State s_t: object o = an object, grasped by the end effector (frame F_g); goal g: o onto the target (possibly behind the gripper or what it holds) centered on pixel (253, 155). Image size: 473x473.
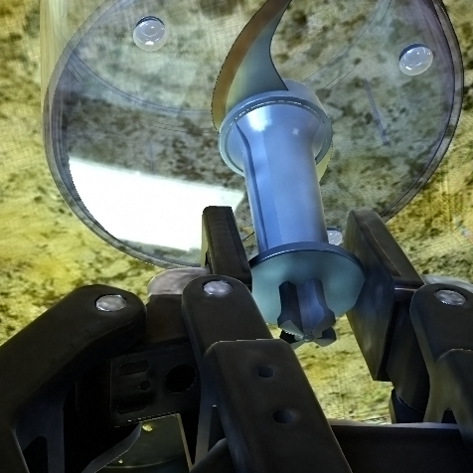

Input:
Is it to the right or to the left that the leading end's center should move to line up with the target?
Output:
left
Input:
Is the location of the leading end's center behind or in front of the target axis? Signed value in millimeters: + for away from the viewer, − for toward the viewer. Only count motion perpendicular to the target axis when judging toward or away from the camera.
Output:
-14.1
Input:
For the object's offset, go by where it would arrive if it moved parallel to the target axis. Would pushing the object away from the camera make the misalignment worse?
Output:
No
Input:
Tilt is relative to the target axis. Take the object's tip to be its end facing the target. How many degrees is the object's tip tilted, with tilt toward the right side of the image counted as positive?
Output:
3°
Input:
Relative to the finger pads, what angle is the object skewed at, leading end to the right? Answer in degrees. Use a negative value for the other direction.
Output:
-2
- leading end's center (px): (271, 117)
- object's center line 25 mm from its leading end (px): (282, 184)
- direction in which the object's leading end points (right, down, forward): [0.00, -0.75, 0.66]
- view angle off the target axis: 43°
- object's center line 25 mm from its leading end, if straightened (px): (288, 183)
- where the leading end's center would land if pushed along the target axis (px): (269, 110)
